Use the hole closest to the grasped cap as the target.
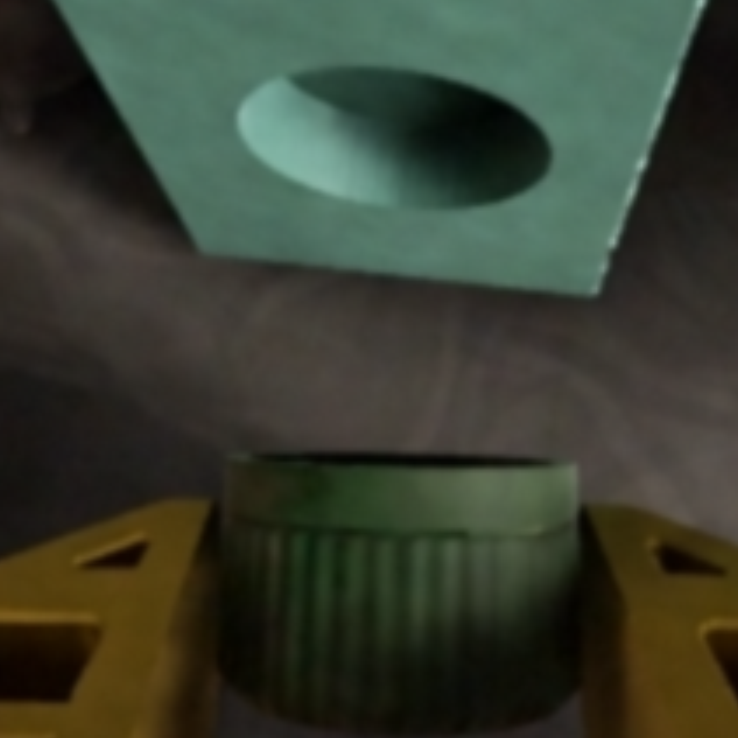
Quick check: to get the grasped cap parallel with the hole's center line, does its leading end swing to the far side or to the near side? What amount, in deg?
Far side, 12 deg
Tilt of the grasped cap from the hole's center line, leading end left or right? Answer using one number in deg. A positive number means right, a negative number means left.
-7
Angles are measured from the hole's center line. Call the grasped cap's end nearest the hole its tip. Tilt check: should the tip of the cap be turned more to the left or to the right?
right
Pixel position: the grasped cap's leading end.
(399, 459)
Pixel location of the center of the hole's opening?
(393, 146)
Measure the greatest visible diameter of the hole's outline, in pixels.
316 px
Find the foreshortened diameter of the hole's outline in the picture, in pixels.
137 px
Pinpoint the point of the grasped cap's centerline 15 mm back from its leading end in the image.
(398, 659)
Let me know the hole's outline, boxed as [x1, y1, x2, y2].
[239, 66, 551, 209]
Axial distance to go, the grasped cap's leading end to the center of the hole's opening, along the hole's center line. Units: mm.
28.6 mm
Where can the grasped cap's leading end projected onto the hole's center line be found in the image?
(350, 452)
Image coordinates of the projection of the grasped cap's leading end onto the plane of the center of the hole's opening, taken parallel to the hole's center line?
(435, 150)
